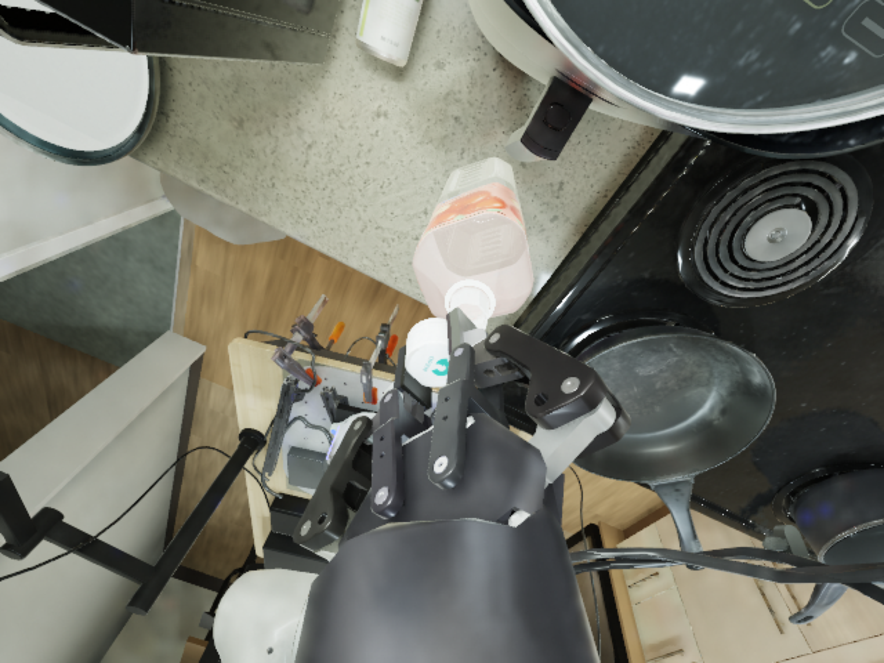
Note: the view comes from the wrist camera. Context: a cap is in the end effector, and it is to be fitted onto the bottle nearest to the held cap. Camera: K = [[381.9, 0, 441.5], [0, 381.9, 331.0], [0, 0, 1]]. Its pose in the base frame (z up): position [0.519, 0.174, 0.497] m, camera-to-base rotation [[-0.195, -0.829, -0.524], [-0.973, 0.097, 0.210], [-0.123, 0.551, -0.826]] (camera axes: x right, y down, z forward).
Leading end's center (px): x=435, y=341
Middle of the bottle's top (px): x=467, y=319
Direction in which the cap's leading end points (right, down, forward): [-0.02, -0.54, 0.84]
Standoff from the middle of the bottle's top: 0.0250 m
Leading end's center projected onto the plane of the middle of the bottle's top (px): x=441, y=318
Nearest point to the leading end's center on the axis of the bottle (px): x=464, y=342
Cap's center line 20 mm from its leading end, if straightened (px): x=430, y=363

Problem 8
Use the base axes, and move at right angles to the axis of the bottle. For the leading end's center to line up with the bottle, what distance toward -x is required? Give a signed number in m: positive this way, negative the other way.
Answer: 0.0027

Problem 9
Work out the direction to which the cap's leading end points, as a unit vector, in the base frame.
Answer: [0.01, 0.14, -0.99]

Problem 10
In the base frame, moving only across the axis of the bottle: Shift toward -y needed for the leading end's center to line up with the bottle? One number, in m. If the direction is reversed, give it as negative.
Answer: 0.0160

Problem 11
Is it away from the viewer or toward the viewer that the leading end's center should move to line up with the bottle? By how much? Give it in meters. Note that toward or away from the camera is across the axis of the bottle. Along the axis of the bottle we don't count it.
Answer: Toward, 0.0027 m
